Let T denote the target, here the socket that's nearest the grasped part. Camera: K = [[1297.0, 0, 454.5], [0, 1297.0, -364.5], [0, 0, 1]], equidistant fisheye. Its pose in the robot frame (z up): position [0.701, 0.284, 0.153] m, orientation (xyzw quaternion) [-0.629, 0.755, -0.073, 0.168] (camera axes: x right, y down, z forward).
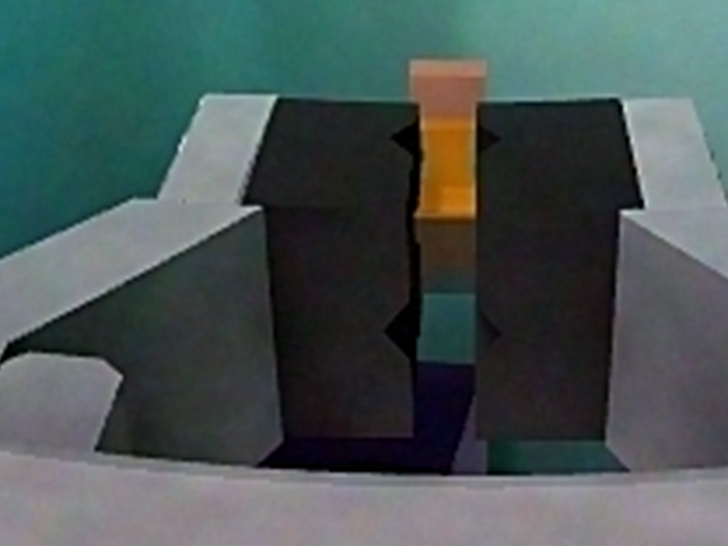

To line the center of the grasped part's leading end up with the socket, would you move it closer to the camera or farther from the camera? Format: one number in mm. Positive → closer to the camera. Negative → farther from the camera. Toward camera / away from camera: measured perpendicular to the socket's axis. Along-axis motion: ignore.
+2.5

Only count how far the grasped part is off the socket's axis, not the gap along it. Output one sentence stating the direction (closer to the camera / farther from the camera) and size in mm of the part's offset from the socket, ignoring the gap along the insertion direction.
The part is 2.5 mm farther from the camera.

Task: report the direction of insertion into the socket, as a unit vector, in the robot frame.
[-0.94, 0.17, -0.29]

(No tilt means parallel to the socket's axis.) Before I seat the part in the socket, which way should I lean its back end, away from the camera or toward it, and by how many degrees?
Away from the camera, by 12 degrees.

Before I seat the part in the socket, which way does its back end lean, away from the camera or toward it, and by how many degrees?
Toward the camera, by 12 degrees.

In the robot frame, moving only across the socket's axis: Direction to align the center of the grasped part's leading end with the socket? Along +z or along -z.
+z

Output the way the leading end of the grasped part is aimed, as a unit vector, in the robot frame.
[-0.85, 0.21, -0.48]

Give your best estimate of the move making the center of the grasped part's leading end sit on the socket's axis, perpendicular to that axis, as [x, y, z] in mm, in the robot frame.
[0.0, 6.4, 3.8]

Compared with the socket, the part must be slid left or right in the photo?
Left
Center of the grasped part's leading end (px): [449, 276]
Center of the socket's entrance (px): [360, 478]
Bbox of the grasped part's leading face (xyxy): [411, 258, 485, 294]
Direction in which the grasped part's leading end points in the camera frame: [0.01, 0.98, 0.18]
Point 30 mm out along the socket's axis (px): [341, 114]
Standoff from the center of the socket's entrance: 16.3 mm
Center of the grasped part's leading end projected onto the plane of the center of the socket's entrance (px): [454, 457]
